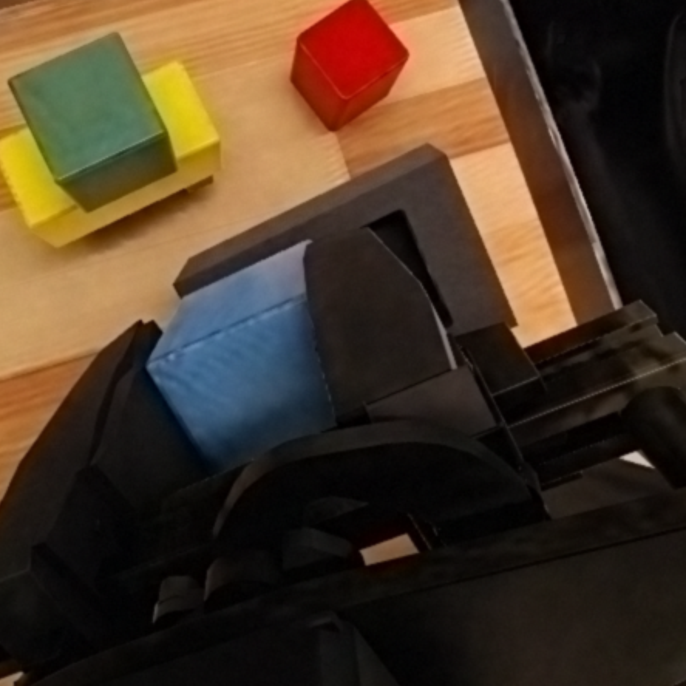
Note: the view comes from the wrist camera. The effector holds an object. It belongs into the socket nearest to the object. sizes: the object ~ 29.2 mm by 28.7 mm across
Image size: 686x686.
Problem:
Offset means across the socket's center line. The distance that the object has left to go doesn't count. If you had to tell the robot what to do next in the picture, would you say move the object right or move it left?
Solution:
I'd say move it right.
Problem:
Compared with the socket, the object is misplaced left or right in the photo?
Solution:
Left
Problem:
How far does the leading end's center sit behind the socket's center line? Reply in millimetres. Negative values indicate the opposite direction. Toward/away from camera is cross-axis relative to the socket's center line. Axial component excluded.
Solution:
-8
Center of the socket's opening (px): (366, 295)
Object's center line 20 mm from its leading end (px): (269, 375)
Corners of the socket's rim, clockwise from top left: (276, 266), (402, 207), (455, 324), (333, 375)
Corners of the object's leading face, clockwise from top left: (180, 295), (312, 236), (372, 360), (245, 410)
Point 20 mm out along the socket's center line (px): (374, 325)
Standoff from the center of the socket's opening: 37 mm
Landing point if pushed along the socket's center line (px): (283, 272)
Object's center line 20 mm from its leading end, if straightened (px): (271, 373)
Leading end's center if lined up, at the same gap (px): (382, 357)
